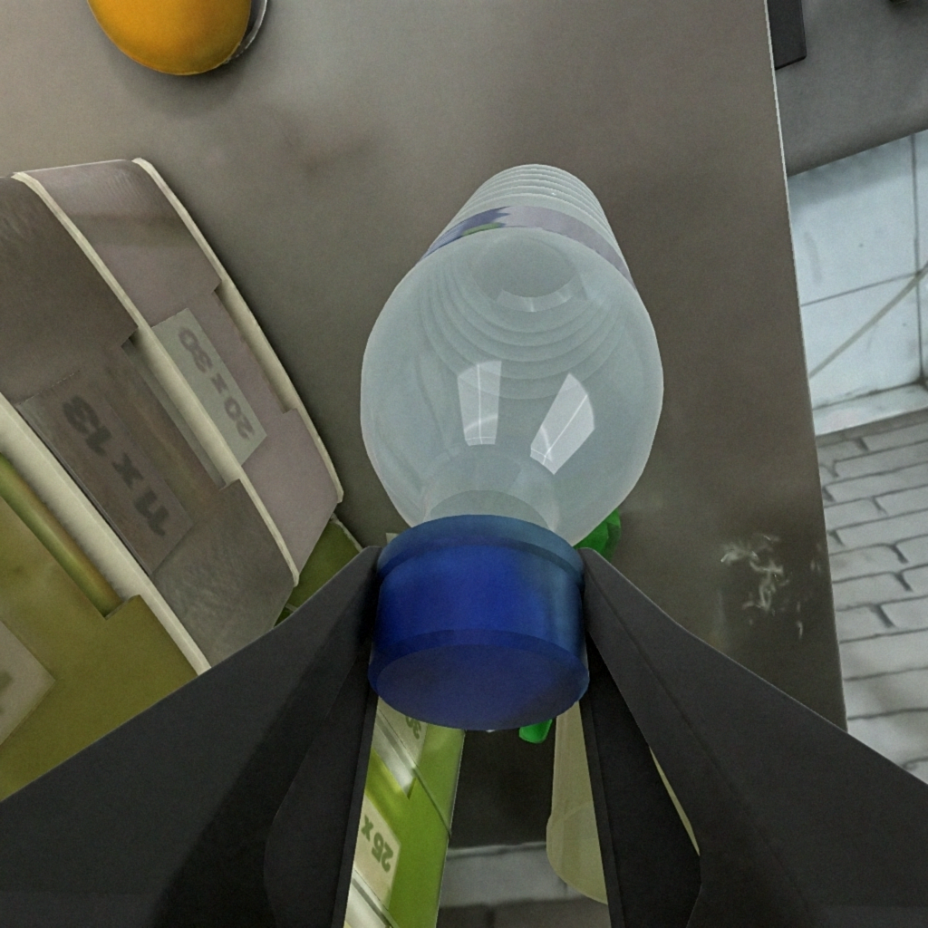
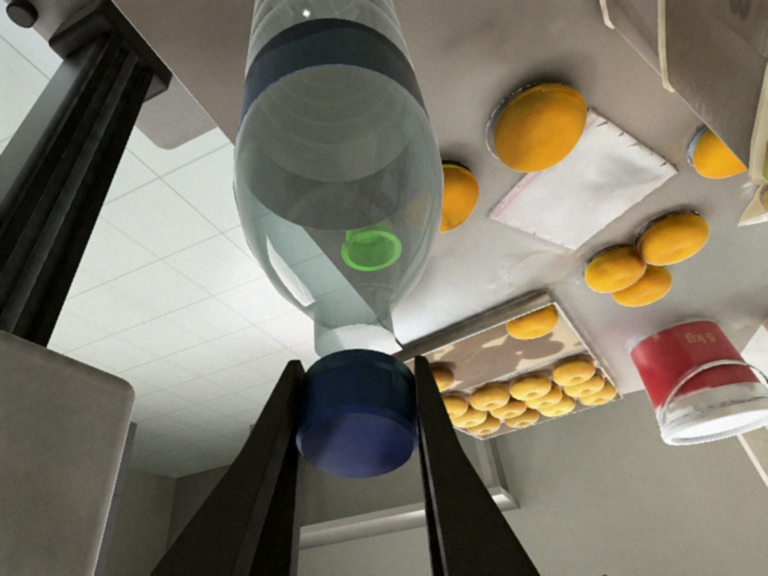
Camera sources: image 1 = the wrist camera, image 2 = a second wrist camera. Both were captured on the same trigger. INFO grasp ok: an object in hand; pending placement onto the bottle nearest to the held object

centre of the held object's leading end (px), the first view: (479, 578)
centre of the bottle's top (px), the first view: (485, 547)
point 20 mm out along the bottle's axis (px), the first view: (475, 620)
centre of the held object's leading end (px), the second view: (359, 389)
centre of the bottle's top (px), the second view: (355, 345)
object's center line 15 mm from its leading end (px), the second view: (358, 432)
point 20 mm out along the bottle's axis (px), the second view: (360, 406)
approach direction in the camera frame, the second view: [-0.12, -0.80, 0.59]
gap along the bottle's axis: 13.5 mm
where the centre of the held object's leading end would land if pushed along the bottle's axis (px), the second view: (356, 351)
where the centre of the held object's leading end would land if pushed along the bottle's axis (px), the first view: (486, 532)
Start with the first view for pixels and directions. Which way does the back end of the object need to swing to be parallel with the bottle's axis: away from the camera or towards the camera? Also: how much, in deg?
16.9 deg towards
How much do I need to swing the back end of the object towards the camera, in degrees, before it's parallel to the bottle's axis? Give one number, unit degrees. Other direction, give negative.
16.9
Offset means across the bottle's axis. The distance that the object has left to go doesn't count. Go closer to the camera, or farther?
Farther.
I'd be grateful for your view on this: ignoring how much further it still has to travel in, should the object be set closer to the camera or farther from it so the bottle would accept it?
farther
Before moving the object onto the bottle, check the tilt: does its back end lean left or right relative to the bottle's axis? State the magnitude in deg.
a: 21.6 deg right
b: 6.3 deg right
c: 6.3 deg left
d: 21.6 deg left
b
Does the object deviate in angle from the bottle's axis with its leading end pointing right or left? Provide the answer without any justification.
left
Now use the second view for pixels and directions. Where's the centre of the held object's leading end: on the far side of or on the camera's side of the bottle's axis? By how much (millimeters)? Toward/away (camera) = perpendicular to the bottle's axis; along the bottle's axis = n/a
3.5 mm to the far side
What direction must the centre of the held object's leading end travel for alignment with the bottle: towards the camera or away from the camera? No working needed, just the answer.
towards
